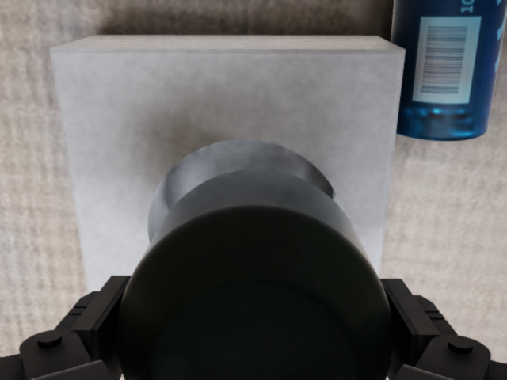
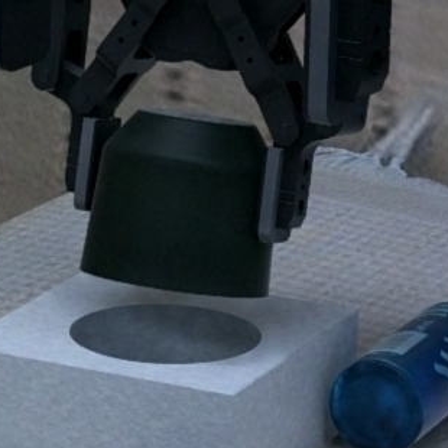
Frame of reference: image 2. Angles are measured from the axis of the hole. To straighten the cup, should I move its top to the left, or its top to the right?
Top to the left
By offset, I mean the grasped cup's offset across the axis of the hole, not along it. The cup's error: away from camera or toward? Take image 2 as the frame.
Toward the camera.
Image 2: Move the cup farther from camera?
Yes
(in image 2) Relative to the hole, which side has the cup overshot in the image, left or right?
Right
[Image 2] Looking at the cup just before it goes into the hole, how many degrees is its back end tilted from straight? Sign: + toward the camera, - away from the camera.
-11°
